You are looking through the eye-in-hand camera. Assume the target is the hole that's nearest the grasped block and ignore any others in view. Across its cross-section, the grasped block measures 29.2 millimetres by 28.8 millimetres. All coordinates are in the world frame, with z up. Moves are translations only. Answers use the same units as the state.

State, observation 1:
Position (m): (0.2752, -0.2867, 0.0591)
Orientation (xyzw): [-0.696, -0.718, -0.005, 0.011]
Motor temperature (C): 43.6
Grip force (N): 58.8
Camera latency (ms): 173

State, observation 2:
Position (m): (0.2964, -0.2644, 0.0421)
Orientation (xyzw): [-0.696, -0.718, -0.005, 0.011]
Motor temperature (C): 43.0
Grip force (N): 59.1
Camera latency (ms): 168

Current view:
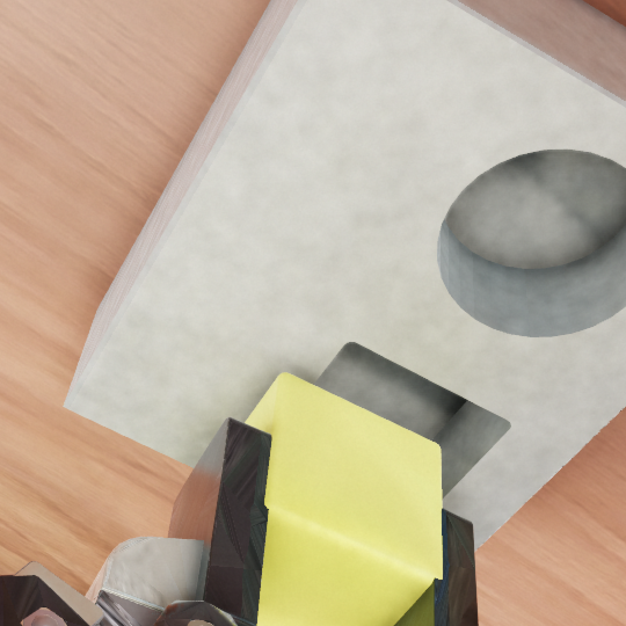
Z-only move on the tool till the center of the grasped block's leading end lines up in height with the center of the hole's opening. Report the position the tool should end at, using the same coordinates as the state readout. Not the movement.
(0.2964, -0.2644, 0.0402)
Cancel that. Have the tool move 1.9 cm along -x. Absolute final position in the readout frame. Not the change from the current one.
(0.2774, -0.2644, 0.0421)
